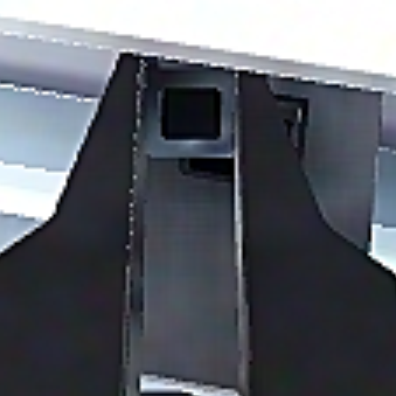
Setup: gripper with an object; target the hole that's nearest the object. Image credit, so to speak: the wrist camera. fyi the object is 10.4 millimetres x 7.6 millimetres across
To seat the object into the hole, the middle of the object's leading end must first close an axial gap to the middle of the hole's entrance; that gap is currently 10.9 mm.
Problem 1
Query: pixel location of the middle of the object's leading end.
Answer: (191, 127)
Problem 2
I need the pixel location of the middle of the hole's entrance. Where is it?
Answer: (244, 136)
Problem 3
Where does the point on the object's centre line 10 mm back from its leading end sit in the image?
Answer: (190, 80)
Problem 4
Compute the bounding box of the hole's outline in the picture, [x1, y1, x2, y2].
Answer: [185, 87, 301, 186]
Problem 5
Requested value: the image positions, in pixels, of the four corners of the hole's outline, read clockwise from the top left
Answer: (198, 87), (301, 104), (291, 186), (185, 169)
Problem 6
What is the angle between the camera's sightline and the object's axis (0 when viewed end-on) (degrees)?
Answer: 28°
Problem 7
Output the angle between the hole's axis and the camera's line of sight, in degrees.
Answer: 10°
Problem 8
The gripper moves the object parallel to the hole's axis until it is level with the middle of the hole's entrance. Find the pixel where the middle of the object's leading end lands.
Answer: (190, 143)
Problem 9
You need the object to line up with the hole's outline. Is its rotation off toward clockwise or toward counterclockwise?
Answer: It's off toward counterclockwise.
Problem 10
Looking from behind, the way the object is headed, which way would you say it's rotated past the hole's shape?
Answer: Counterclockwise.
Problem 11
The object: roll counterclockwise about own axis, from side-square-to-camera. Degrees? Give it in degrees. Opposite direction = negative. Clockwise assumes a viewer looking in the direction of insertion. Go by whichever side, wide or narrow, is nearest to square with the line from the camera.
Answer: -1
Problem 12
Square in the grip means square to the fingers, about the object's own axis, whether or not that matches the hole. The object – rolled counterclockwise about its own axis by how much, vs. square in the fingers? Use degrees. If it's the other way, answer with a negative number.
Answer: 0
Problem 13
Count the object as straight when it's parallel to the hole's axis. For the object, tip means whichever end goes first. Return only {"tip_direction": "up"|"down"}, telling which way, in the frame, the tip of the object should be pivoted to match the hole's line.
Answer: {"tip_direction": "up"}
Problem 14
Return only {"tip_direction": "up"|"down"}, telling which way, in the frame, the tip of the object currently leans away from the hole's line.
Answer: {"tip_direction": "down"}
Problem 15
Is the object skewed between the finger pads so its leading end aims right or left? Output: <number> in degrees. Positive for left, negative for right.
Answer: 0
